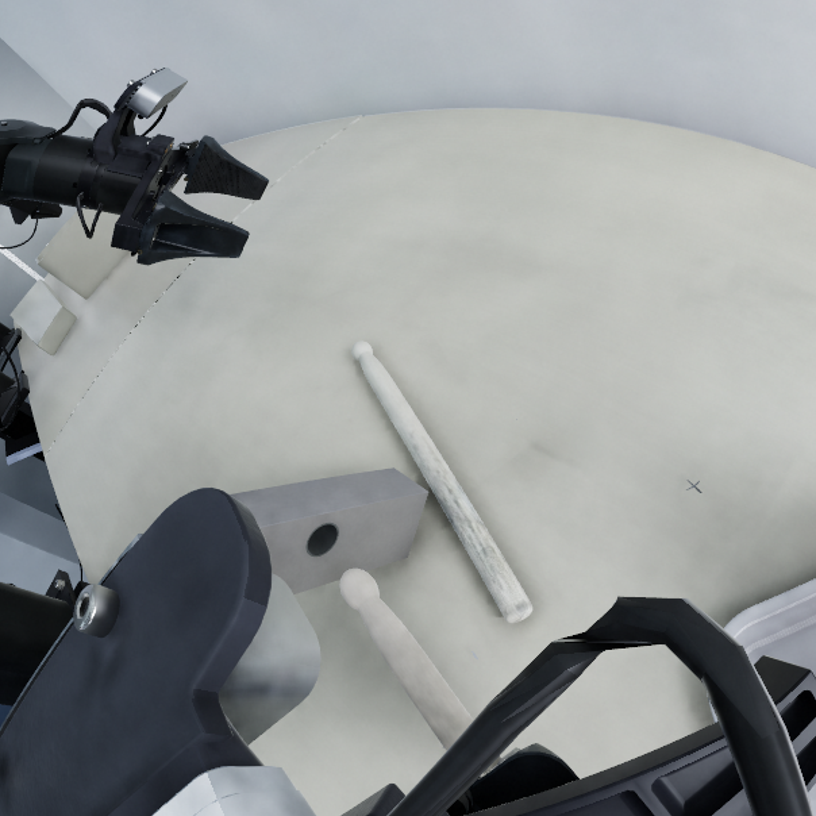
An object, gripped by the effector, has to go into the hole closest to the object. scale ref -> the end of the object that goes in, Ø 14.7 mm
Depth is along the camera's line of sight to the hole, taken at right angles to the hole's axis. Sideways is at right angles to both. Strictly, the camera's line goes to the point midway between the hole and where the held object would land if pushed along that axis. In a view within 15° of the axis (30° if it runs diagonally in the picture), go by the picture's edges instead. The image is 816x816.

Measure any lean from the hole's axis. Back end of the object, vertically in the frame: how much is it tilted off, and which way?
12°, down
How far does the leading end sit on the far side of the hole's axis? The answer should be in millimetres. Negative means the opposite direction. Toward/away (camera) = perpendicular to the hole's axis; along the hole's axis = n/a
3.1
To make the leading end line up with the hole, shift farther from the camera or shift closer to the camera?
Closer
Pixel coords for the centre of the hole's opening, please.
[322, 540]
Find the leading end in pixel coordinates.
[347, 572]
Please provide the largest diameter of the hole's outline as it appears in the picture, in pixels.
36
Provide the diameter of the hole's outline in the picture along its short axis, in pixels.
23
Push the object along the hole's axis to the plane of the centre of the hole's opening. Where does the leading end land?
[321, 547]
